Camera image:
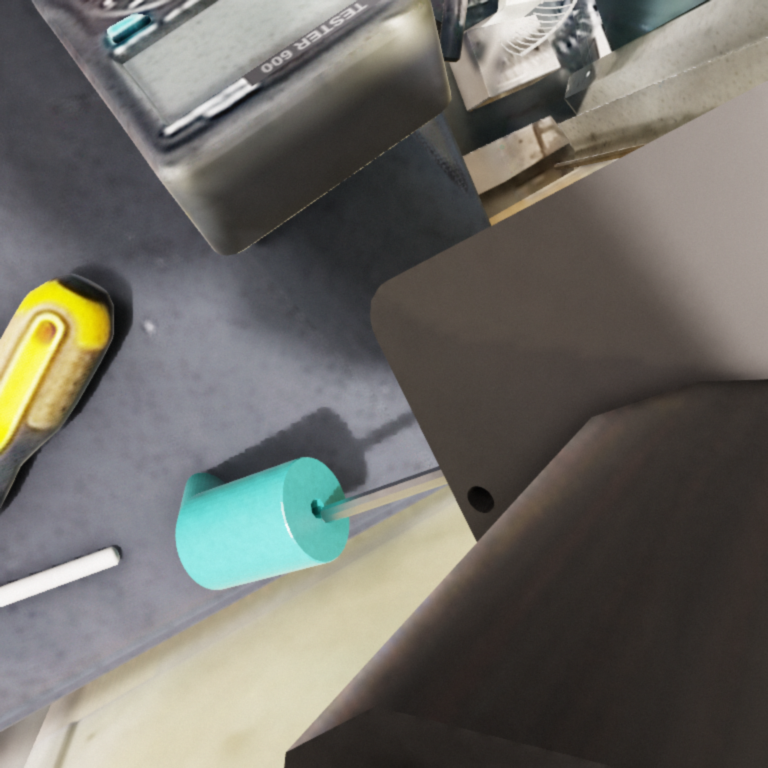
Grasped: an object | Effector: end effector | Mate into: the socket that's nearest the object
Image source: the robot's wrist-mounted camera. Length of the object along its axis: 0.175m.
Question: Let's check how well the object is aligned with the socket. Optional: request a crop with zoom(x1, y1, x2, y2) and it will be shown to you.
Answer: zoom(290, 460, 410, 580)
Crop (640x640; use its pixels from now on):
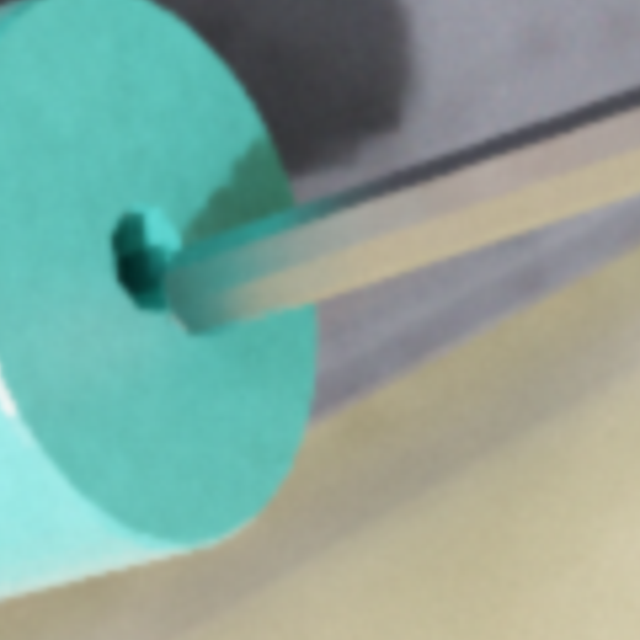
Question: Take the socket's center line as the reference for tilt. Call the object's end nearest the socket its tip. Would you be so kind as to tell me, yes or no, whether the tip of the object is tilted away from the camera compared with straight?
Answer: No
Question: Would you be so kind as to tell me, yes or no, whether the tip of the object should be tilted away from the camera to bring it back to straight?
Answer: Yes
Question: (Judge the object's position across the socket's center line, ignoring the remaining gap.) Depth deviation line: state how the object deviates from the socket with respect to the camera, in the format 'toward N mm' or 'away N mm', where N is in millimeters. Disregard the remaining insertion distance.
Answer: away 2 mm
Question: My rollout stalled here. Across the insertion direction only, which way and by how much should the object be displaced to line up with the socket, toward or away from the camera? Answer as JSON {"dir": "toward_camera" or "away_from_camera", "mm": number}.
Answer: {"dir": "toward_camera", "mm": 2}
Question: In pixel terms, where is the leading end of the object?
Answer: (180, 297)
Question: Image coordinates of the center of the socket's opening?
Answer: (148, 258)
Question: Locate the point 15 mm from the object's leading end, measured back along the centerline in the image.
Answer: (404, 219)
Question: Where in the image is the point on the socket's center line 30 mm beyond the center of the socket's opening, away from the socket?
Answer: (608, 119)
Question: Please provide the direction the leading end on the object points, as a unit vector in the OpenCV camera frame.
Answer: [-0.83, 0.36, 0.42]
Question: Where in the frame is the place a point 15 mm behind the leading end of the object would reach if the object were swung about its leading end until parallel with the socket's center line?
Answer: (401, 232)
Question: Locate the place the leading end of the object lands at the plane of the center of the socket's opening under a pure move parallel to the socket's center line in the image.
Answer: (179, 297)
